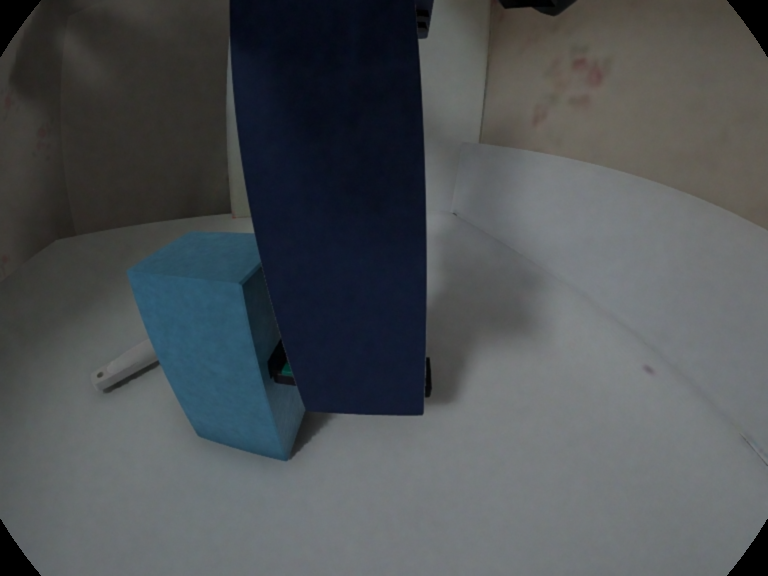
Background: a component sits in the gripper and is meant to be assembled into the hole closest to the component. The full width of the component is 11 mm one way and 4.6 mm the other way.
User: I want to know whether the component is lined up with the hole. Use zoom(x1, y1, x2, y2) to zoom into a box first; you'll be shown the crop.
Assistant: zoom(230, 300, 330, 400)
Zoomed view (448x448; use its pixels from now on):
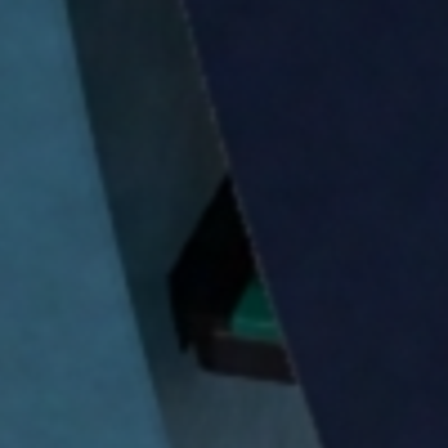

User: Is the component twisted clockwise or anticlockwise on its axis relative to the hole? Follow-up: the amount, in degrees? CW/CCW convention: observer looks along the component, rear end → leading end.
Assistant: clockwise, 2°

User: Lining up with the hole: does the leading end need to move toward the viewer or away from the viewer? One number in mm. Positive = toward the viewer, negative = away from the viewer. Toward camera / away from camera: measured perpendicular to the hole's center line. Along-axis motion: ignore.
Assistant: 1.3

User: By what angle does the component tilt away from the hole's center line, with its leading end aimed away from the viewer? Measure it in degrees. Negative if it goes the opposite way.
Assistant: 1

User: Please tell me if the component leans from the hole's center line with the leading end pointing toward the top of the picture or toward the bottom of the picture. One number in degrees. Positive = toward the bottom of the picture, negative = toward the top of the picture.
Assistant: 2
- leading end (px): x=220, y=285
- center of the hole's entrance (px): x=212, y=249
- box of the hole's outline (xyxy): [168, 157, 252, 353]
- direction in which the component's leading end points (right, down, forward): [-1.00, -0.06, 0.06]
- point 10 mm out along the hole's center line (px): x=380, y=275
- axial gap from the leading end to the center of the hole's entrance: 0.3 mm
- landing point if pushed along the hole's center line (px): x=215, y=284
